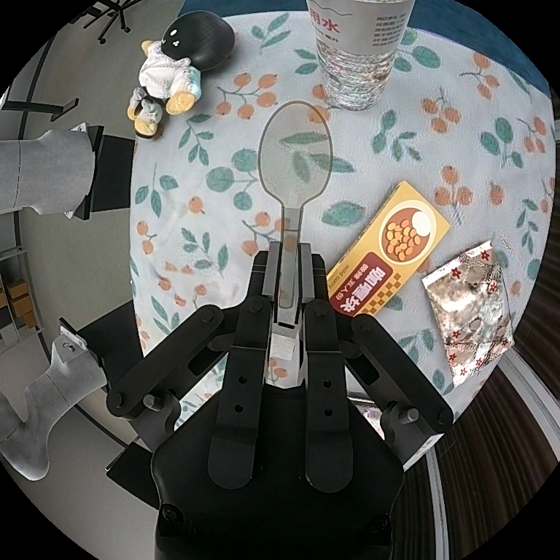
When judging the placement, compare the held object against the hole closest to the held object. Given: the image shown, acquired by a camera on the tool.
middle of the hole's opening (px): [286, 325]
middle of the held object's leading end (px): [285, 308]
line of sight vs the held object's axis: 31°
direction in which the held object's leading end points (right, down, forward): [-0.02, 0.62, 0.79]
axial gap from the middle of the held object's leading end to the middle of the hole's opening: 22 mm
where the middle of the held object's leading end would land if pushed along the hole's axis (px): [284, 323]
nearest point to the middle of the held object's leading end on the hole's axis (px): [287, 310]
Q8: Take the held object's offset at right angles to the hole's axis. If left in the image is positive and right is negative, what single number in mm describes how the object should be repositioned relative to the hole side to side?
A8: -2 mm
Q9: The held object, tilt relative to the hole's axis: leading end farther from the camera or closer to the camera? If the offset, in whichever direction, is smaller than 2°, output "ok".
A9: ok
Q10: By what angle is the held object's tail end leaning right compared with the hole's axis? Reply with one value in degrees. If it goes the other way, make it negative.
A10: 0
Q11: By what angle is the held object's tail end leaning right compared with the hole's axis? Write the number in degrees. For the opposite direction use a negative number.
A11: 0
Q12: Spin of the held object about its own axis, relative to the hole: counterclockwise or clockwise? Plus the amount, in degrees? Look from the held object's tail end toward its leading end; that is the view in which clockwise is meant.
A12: 13° counterclockwise
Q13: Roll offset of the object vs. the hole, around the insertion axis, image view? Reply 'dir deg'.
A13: ccw 13
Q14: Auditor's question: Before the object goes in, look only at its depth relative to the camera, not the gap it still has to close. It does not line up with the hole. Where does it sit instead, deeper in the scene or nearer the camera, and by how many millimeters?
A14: Deeper in the scene, 2 mm
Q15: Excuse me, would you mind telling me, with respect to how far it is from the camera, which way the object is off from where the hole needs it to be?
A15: Too far from the camera
